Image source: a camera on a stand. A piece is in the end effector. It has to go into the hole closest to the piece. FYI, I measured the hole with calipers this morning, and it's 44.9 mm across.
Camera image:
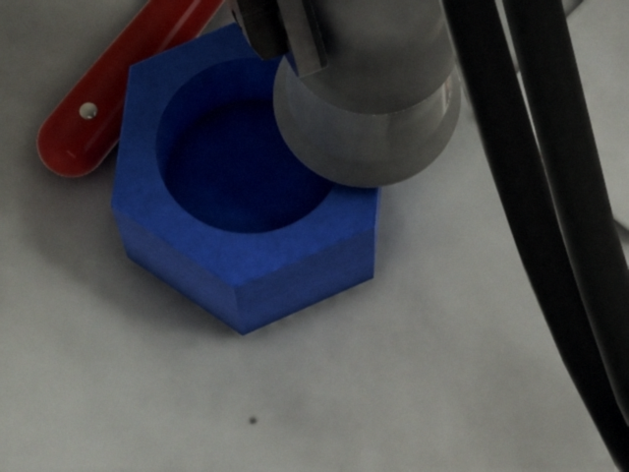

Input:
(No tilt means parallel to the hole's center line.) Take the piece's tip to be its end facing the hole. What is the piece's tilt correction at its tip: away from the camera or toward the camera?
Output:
The tip needs 4° toward the camera.

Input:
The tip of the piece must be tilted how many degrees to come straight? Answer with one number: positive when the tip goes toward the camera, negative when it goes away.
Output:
+4°

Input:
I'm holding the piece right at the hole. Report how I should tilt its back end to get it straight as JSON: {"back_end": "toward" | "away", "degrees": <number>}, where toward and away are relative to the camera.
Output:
{"back_end": "away", "degrees": 4}

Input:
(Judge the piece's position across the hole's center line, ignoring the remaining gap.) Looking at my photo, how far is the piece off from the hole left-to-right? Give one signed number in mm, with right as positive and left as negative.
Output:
+28 mm

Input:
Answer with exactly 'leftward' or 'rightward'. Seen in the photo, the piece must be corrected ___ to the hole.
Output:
leftward

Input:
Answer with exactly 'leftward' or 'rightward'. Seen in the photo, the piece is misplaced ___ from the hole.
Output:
rightward

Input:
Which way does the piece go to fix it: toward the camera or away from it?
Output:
Toward the camera, 8 mm.
